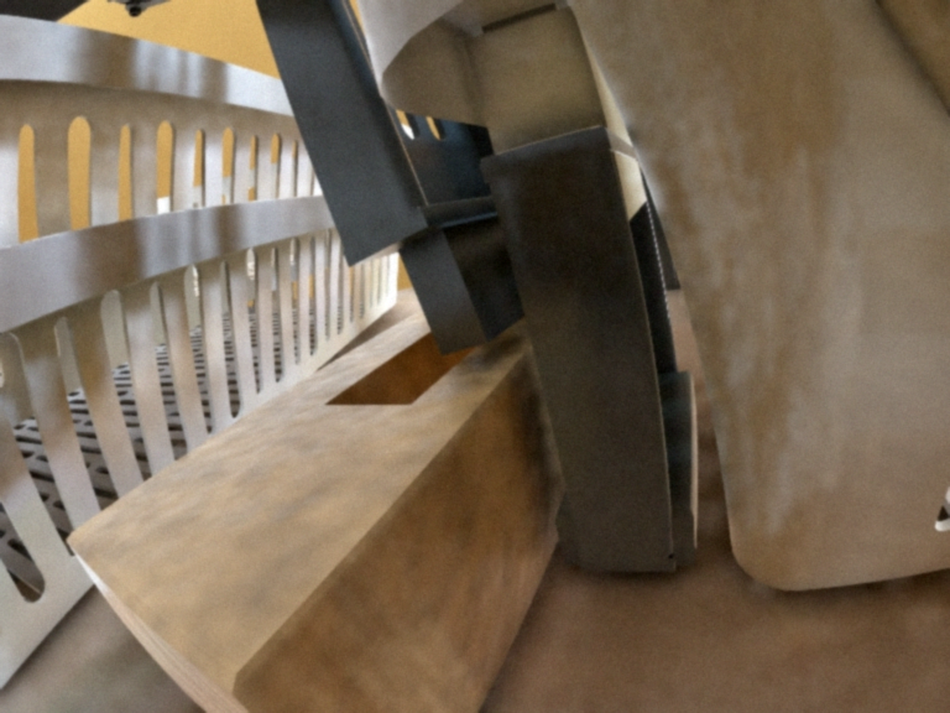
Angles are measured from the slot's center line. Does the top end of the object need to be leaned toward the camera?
Yes

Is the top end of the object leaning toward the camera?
No

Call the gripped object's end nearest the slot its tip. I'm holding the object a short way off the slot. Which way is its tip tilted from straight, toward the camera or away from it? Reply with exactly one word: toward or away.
toward

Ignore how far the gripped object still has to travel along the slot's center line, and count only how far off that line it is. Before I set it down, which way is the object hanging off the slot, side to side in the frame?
Right

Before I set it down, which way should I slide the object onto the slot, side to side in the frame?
Left

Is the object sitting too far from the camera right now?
No

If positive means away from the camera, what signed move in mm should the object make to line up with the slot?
+2.9 mm

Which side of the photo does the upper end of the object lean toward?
The left.

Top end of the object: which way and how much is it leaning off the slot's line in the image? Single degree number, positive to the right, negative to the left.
-9°

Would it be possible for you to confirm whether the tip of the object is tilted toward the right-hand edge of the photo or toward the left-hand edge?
It is tilted toward the right-hand edge.
